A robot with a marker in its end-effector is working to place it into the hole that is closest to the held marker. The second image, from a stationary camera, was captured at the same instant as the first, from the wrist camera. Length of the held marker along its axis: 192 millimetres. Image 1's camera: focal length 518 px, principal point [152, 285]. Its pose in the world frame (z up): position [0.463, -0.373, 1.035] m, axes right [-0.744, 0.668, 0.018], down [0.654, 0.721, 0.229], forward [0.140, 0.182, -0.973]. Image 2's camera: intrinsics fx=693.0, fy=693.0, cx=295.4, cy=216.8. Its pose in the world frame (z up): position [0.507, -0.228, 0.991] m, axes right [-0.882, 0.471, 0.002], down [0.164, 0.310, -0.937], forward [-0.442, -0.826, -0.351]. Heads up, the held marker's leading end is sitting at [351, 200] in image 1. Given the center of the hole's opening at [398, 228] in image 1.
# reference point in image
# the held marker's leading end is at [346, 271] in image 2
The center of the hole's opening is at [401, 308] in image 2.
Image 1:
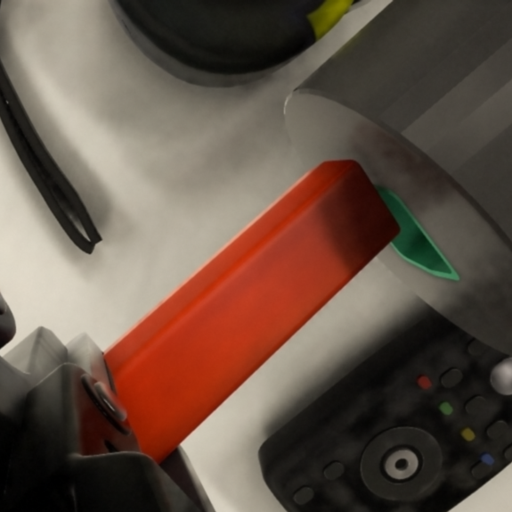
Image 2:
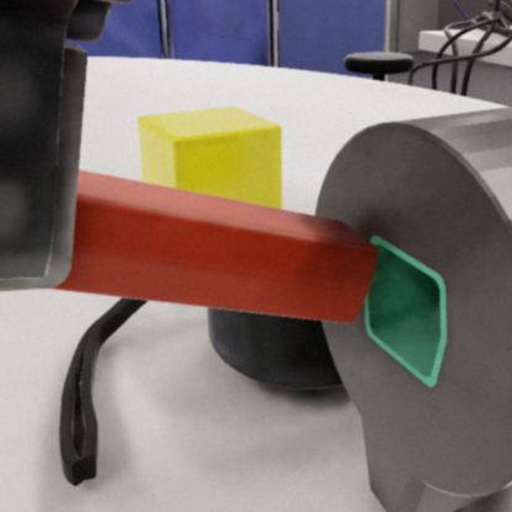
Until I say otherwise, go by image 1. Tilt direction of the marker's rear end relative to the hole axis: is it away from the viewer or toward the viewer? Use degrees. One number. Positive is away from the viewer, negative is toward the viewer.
-19
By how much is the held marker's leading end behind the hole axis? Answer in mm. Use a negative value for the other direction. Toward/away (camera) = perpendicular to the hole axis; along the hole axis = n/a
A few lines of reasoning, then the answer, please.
Image 1: leading end at [351, 200], hole at [398, 228]
Image 2: leading end at [346, 271], hole at [401, 308]
Let g be the gap along the axis, d the offset away from image 1's camera, and s the offset downward in image 1
s ≈ -10.6 mm
In image 1 it looks 2.5 mm out along the axis: 0.97 g + 0.26 d + 0.01 s = 2.5
In image 2 it looks -10.4 mm across the axis (down is positive): 0.97 d + 0.23 s = -10.4
Solving: g = 4.9 mm, d = -8.2 mm
=> -8.2
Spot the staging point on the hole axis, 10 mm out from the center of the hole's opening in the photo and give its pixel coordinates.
[361, 259]
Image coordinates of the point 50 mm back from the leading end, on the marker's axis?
[171, 366]
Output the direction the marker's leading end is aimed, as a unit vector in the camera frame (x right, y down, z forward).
[0.74, -0.64, 0.19]
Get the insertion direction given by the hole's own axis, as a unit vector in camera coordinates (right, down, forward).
[0.74, -0.65, -0.14]
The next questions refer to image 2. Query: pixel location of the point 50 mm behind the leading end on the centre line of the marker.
[108, 233]
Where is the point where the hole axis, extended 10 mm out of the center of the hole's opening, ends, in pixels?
[359, 320]
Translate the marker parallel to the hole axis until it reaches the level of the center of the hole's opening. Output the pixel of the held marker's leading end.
[366, 266]
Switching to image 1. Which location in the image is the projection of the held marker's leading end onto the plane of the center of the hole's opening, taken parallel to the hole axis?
[371, 184]
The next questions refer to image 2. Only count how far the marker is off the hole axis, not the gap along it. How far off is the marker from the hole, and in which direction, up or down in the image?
10.1 mm up
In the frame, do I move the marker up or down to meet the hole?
down
